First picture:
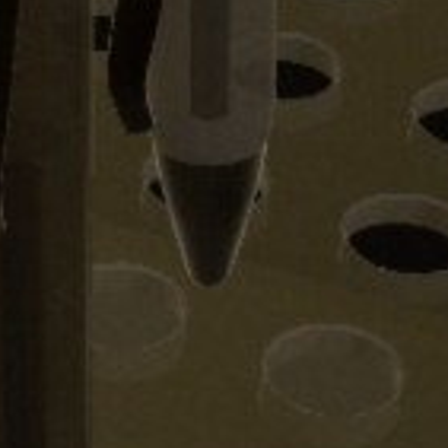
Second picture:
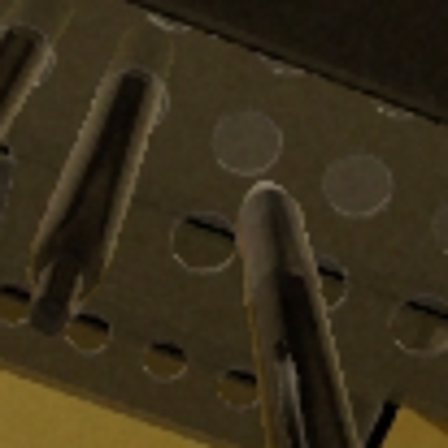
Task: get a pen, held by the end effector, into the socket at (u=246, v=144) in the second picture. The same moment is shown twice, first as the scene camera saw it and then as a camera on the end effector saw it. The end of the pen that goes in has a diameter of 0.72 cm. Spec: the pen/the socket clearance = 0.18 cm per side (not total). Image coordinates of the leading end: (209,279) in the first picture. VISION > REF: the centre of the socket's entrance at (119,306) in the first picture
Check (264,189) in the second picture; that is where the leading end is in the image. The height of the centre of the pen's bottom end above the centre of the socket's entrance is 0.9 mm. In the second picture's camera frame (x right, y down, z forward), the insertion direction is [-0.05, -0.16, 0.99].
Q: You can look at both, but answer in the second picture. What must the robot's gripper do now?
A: Tilt the pen's rear end 2.2° to the left and 2.6° away from the viewer, pivoting on its leading end. Shift the pen 2.5 mm to the left and 7.8 mm toward the viewer. Then guide it straight in.
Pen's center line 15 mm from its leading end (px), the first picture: (209,133)
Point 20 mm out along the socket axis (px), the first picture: (126,113)
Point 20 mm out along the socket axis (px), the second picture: (248,185)
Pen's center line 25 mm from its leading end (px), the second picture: (273,238)
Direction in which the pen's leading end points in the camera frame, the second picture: [-0.08, -0.11, 0.99]
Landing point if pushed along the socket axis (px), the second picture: (263,187)
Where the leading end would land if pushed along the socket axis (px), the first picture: (208,287)

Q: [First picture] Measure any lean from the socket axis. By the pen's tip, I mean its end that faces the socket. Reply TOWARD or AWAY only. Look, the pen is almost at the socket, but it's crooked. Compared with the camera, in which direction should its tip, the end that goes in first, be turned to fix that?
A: AWAY

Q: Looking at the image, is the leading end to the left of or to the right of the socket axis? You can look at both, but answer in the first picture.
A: Right

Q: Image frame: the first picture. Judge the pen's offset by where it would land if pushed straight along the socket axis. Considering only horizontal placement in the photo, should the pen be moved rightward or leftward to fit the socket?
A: It should be moved leftward.
